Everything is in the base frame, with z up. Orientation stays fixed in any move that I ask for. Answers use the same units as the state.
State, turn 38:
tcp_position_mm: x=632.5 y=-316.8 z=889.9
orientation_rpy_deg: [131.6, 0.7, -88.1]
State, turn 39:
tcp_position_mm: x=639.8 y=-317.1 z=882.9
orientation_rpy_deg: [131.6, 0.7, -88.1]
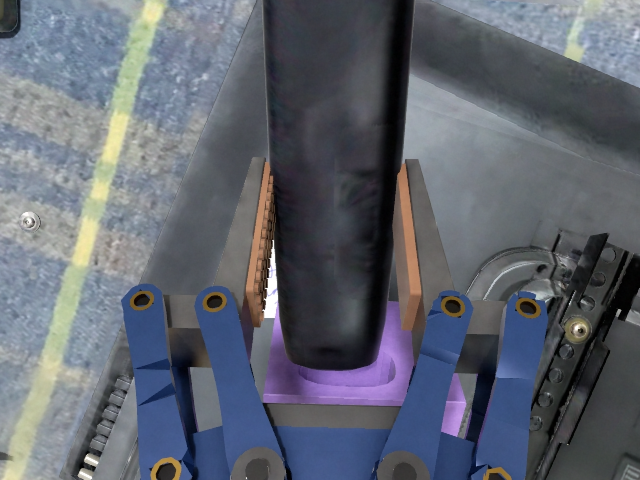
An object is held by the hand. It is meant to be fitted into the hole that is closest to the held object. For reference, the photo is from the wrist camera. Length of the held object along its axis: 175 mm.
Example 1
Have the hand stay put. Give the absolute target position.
x=639.8 y=-317.1 z=882.9
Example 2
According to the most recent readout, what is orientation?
[131.6, 0.7, -88.1]
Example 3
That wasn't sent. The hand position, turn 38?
x=632.5 y=-316.8 z=889.9
